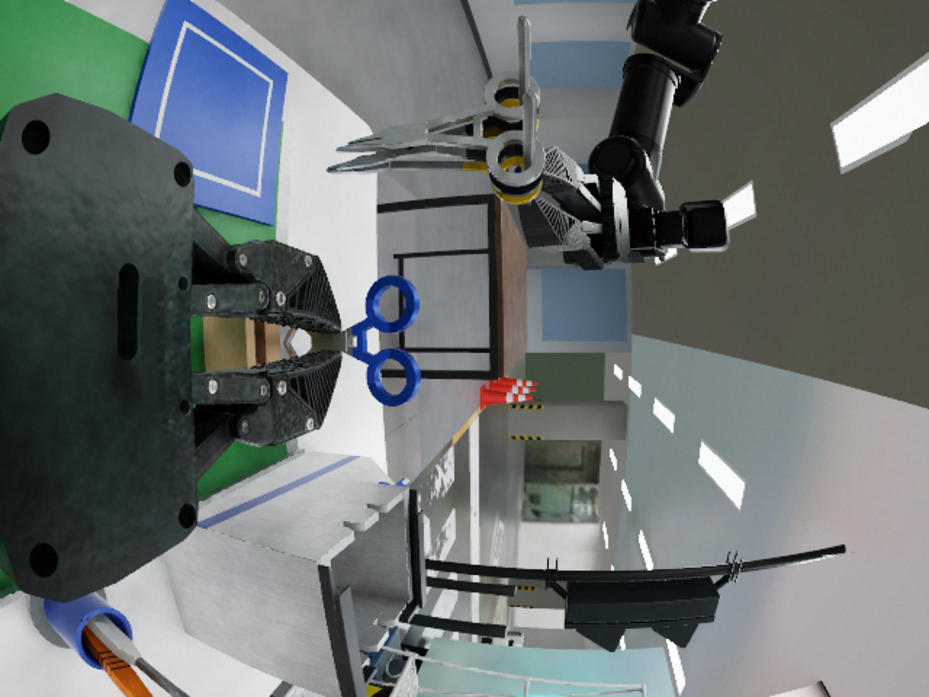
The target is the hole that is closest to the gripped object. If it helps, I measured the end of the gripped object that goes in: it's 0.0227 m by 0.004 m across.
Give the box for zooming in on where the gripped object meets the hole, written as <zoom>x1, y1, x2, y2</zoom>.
<zoom>190, 230, 400, 440</zoom>
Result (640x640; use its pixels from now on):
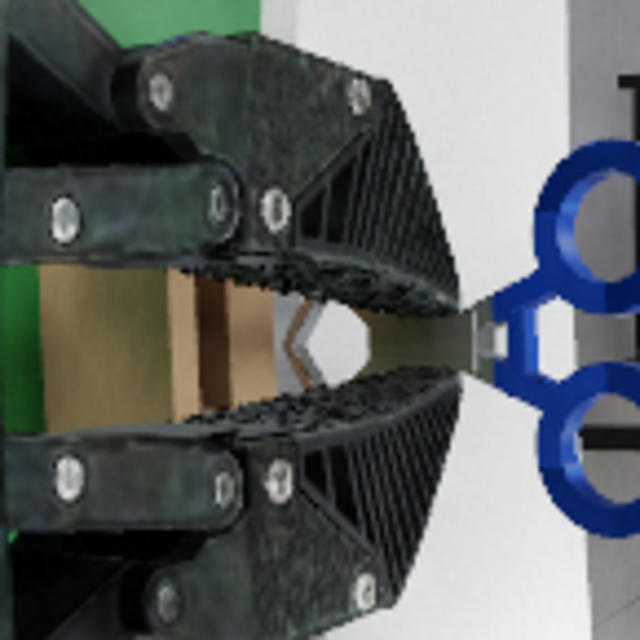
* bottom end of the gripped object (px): [289, 345]
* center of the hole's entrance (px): [212, 332]
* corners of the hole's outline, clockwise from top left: [193, 251], [226, 251], [232, 409], [200, 414]
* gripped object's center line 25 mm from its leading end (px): [393, 343]
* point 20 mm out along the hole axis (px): [302, 329]
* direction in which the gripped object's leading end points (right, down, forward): [-0.94, 0.01, 0.33]
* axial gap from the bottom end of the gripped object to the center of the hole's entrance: 2.7 mm
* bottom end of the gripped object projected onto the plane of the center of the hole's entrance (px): [278, 345]
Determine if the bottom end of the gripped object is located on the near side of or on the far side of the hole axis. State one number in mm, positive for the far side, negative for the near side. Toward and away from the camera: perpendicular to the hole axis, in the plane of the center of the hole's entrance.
18.6
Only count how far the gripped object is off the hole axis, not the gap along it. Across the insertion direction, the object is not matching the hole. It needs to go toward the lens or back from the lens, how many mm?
Toward the lens, 18.6 mm.
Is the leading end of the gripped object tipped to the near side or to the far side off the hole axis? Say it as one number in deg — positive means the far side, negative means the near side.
6
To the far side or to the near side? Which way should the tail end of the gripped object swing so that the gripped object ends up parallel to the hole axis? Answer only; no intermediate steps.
far side
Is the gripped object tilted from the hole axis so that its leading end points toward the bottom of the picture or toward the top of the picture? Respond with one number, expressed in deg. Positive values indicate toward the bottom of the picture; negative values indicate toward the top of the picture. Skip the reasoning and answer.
0
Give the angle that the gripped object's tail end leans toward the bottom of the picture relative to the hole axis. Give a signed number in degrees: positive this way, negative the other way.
0
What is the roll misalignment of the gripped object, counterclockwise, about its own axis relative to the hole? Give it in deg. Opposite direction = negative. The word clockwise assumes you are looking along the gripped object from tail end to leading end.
-3
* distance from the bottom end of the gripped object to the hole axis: 18.8 mm
